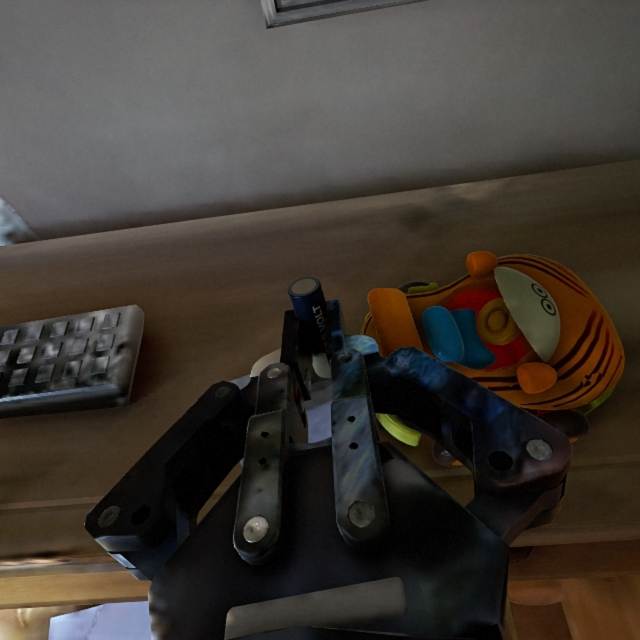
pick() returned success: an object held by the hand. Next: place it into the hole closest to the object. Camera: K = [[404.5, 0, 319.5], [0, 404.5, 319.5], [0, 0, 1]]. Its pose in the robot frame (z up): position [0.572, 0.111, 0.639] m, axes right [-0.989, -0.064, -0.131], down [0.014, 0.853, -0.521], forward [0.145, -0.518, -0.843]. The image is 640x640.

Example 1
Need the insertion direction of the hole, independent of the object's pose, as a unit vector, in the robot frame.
[-0.13, 0.41, -0.90]
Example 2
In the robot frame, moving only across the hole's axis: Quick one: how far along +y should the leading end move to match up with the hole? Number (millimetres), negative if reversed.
3
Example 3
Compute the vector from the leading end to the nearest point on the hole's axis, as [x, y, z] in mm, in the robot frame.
[6.6, 2.5, 0.2]
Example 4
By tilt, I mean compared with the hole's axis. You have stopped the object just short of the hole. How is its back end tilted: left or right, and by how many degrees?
Left, 2°
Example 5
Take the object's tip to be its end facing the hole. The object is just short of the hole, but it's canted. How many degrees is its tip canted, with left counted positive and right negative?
-2°
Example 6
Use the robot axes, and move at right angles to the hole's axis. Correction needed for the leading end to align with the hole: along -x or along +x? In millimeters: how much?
7 mm +x
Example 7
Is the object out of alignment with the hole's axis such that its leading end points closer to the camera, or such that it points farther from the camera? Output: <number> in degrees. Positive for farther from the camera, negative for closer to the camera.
6
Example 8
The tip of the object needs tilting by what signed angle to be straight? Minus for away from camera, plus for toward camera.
+6°
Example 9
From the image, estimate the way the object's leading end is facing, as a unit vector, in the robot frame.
[-0.12, 0.30, -0.94]
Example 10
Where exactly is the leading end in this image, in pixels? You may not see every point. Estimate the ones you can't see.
(329, 369)
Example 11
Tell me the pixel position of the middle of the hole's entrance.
(316, 377)
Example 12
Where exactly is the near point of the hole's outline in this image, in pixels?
(320, 390)
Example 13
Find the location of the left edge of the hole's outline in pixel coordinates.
(297, 382)
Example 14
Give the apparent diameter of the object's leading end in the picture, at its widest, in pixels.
28
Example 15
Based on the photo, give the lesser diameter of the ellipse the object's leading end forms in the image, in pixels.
20
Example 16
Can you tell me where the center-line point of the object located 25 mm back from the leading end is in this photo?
(317, 331)
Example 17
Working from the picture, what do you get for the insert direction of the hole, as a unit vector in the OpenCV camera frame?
[0.22, 0.82, 0.53]
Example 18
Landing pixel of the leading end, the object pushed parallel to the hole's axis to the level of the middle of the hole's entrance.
(330, 372)
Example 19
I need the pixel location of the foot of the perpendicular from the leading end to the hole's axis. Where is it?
(315, 373)
